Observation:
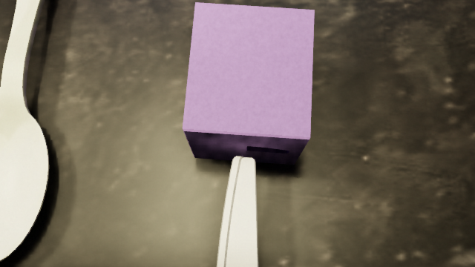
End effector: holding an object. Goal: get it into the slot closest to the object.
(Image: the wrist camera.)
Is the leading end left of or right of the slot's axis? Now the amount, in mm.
7 mm left
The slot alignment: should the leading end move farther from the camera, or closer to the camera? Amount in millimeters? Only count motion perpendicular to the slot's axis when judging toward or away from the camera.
1 mm closer
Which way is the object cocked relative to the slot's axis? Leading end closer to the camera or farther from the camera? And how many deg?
1° farther
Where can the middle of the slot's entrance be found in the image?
(267, 149)
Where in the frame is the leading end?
(244, 157)
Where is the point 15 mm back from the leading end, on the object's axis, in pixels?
(240, 206)
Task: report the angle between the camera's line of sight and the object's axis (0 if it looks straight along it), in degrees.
78
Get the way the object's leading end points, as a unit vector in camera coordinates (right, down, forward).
[0.07, -0.96, 0.26]
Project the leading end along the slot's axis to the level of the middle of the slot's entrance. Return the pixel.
(244, 149)
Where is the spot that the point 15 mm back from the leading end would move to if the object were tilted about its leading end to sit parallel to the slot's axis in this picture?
(240, 206)
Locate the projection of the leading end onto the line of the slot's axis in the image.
(266, 158)
